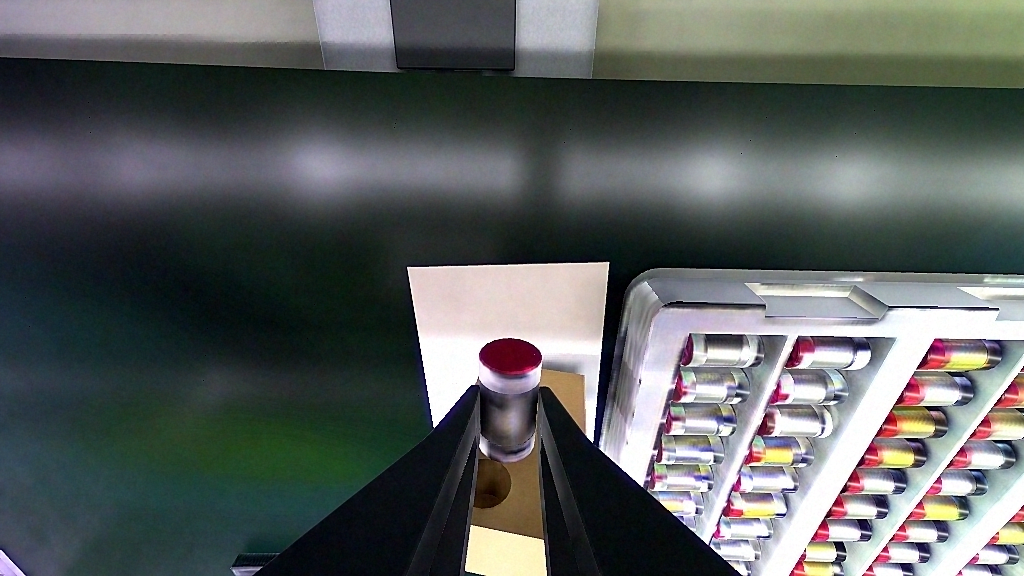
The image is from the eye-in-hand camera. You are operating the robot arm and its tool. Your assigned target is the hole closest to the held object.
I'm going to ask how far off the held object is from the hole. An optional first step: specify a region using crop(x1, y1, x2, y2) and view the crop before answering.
crop(380, 286, 670, 576)
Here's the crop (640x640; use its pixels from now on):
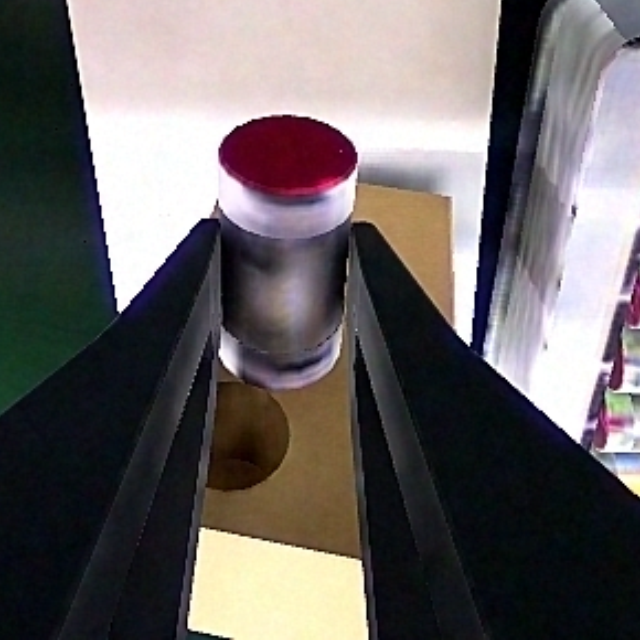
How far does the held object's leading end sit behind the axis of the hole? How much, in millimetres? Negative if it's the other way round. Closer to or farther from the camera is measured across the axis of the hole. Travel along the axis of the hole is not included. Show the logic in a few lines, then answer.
Leading end at (278, 340), hole at (230, 432)
Gap along the axis ≈ 21.2 mm
Pushed straight in, it lands at (271, 435)
Its miss has a component of 0.8 px toward the viewer
Scale that way ≈ 5.67 px/mm
Offset = 0.8 / 5.67 = 0.1 mm
Answer: -0.1
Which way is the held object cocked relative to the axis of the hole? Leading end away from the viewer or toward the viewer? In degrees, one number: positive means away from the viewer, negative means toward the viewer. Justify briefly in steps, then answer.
Leading end at (278, 340)
30 mm back along its center line: (287, 173)
If it were straight, that would be at (290, 179)
The difference has a component of 6.4 px away from the viewer
At about 4.61 px/mm, that's 6.4 / 4.61 = 1.4 mm
Its back end leans asin(1.4 / 30) = 3° that way, so its leading end points toward the viewer
Answer: -3
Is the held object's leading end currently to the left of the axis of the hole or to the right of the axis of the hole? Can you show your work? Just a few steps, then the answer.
Leading end at (278, 340), hole at (230, 432)
Gap along the axis ≈ 21.2 mm
Pushed straight in, it lands at (271, 435)
Its miss has a component of 41.1 px to the right
Scale that way ≈ 6.18 px/mm
Offset = 41.1 / 6.18 = 6.7 mm
Answer: right
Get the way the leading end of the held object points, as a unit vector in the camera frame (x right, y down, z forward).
[-0.05, 0.92, 0.39]
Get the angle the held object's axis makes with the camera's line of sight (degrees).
44°
